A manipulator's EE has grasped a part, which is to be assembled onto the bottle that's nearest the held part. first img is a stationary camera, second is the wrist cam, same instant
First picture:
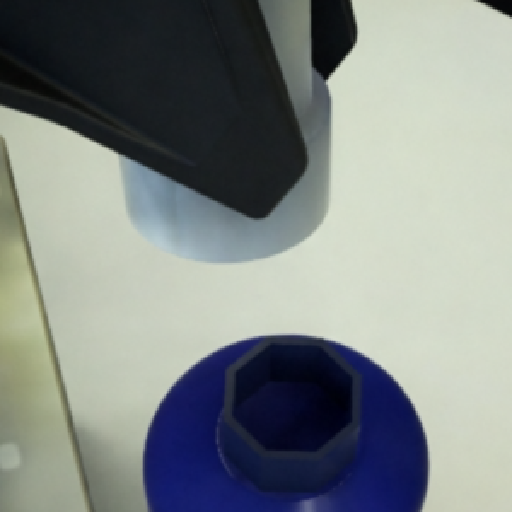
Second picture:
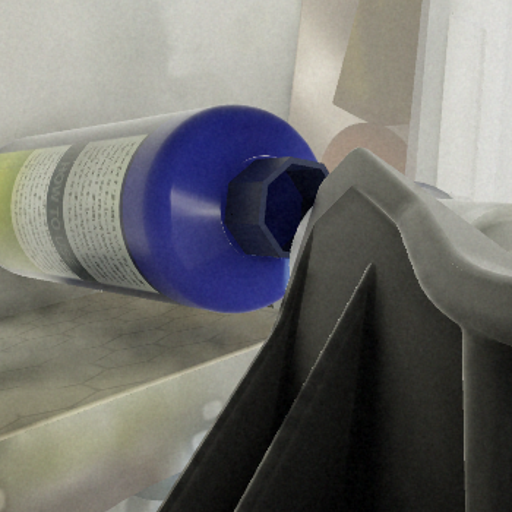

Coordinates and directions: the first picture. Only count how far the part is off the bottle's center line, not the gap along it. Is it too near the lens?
No
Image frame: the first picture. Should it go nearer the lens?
Yes
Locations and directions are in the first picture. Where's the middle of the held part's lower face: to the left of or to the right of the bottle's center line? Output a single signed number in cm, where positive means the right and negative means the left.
-1.05
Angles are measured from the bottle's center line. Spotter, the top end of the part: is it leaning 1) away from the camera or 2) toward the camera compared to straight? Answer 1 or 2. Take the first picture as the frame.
1
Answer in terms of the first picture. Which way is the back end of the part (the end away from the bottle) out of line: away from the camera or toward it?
Away from the camera
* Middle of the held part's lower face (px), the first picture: (228, 197)
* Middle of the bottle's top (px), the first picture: (292, 396)
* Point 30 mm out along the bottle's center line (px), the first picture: (299, 303)
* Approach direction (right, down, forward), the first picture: [-0.12, 0.47, 0.88]
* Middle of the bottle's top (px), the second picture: (302, 209)
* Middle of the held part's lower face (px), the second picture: (365, 262)
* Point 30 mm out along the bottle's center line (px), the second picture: (394, 210)
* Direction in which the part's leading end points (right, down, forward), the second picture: [-0.46, -0.04, 0.89]
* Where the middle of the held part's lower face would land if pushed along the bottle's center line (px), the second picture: (249, 253)
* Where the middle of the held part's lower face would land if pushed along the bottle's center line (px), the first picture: (230, 326)
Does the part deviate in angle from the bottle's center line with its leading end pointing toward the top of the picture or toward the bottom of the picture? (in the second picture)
Up
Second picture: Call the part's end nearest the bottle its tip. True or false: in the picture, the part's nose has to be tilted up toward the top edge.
False
